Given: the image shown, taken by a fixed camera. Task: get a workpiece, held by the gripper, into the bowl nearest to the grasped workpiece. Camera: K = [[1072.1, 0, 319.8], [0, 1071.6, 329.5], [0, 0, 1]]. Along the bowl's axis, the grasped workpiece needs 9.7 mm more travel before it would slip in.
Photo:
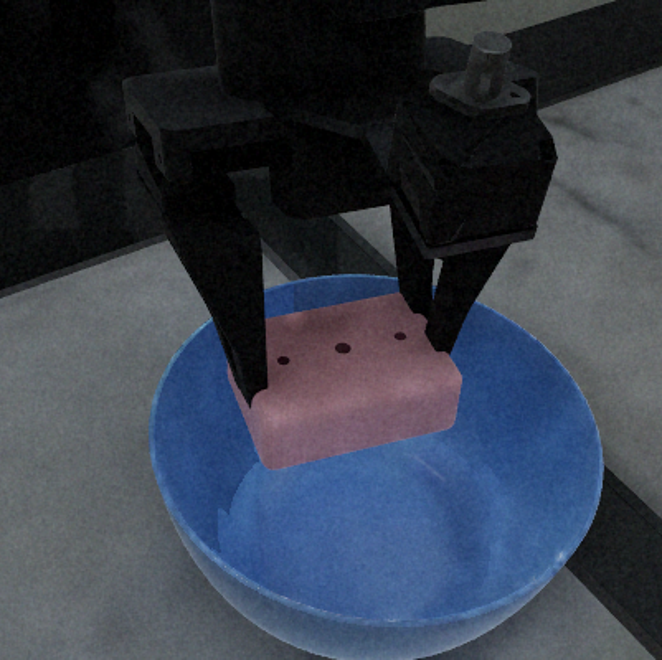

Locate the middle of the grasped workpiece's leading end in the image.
(339, 404)
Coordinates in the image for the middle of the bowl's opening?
(377, 423)
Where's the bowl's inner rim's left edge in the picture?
(160, 390)
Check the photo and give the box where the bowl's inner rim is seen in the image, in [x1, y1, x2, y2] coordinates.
[154, 276, 597, 619]
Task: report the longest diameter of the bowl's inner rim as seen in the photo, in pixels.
445 px
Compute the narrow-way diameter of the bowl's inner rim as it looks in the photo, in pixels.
338 px
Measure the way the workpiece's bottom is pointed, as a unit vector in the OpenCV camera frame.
[-0.04, 0.75, 0.66]
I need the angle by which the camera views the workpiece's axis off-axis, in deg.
45°
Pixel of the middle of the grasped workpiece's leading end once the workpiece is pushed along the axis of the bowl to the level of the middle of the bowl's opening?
(336, 424)
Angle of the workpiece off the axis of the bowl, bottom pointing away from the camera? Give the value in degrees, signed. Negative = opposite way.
-3
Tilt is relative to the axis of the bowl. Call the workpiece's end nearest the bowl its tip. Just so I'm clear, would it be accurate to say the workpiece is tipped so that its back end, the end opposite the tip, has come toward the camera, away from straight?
No
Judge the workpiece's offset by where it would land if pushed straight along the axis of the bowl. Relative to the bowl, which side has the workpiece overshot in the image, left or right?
Left
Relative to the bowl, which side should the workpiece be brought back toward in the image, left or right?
Right
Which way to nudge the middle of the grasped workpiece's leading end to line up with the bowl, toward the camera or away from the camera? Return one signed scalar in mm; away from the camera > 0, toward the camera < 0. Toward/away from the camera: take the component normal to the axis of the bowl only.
2.9
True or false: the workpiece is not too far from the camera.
True
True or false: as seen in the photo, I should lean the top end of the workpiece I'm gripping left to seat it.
False
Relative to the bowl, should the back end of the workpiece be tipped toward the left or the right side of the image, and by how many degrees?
Toward the right side, 2 degrees
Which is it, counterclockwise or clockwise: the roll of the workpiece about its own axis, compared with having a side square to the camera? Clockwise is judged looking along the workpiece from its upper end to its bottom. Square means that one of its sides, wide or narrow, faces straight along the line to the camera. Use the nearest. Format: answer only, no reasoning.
Counterclockwise
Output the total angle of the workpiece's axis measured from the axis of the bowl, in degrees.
4°
